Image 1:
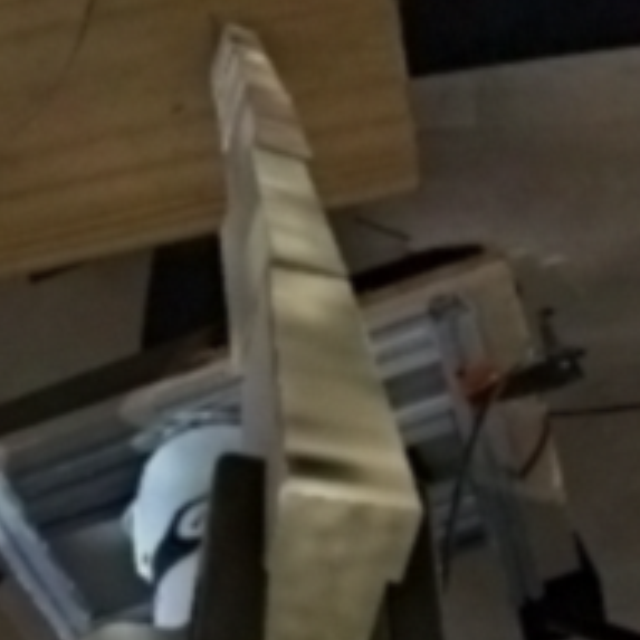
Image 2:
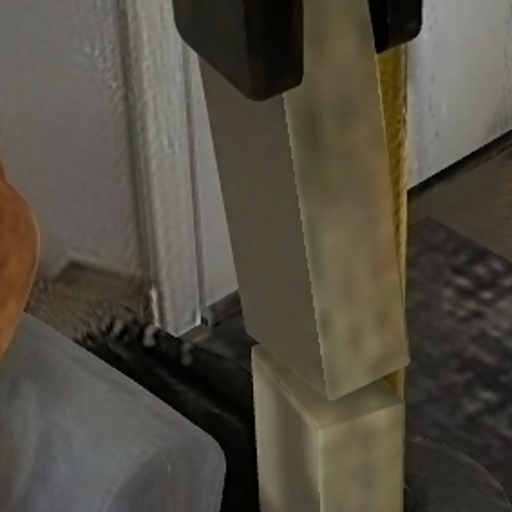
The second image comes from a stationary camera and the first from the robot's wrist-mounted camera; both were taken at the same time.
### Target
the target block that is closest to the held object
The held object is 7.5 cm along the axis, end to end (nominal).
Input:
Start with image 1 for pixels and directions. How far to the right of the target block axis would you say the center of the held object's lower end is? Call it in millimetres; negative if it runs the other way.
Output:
0.2
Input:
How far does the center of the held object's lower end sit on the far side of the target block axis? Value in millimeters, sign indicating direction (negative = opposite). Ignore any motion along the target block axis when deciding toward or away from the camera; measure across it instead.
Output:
0.1
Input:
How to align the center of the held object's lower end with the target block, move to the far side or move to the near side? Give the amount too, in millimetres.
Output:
0.1 mm to the near side
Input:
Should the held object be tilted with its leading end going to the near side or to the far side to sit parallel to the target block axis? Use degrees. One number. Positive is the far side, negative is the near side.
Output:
-5
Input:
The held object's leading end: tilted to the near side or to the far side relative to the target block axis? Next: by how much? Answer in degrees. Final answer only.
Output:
5° to the far side
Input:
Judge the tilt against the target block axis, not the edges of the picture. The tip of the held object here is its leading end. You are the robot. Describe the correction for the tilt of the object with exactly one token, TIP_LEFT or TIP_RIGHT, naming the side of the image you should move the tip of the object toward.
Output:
TIP_LEFT
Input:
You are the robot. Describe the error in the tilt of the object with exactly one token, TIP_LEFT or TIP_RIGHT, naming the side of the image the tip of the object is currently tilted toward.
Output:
TIP_RIGHT
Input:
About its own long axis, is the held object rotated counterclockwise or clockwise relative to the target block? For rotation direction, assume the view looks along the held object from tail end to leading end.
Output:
counterclockwise
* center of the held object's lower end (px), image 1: (293, 337)
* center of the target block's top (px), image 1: (290, 326)
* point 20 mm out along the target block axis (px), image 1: (301, 380)
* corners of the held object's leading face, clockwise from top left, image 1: (265, 265), (349, 279), (320, 405), (240, 393)
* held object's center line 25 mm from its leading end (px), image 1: (302, 399)
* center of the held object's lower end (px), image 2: (326, 348)
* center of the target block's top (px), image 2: (326, 372)
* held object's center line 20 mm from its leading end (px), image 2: (312, 238)
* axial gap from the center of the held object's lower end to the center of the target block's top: 4.6 mm
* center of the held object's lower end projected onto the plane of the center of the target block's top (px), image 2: (327, 372)
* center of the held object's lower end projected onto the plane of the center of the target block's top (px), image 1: (291, 326)
